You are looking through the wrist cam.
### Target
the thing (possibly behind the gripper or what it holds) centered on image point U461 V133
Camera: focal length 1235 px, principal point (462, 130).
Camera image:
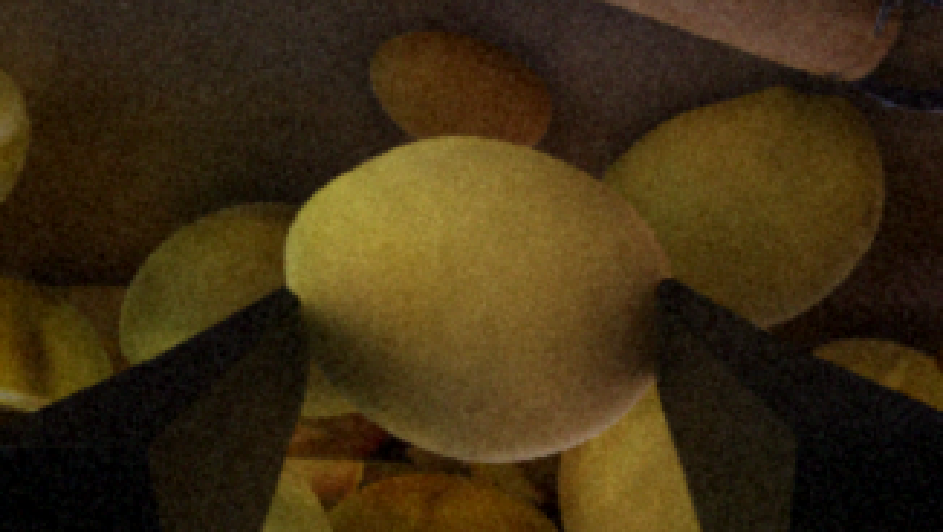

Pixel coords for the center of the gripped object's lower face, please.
(481, 286)
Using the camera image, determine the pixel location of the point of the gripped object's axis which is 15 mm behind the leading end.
(483, 347)
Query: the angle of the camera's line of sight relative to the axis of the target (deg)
45
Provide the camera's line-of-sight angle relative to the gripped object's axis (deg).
42
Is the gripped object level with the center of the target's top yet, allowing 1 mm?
No
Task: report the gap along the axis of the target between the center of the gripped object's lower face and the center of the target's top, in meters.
0.043
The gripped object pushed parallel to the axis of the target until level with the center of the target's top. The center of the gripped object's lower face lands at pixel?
(474, 113)
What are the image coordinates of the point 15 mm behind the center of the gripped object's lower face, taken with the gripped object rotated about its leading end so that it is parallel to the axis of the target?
(484, 358)
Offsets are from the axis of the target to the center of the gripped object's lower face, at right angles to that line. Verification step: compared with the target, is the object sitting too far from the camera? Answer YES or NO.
NO
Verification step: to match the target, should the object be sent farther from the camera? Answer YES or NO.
YES
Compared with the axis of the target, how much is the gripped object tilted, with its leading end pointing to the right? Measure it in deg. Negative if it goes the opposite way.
0
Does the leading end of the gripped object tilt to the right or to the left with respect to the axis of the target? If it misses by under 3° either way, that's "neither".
neither
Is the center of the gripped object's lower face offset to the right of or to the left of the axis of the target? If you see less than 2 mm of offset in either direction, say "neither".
Right
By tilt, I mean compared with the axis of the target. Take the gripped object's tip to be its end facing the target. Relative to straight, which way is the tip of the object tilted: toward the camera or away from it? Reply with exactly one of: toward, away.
away
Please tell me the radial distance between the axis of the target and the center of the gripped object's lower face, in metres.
0.006
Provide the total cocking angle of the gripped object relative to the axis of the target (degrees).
11
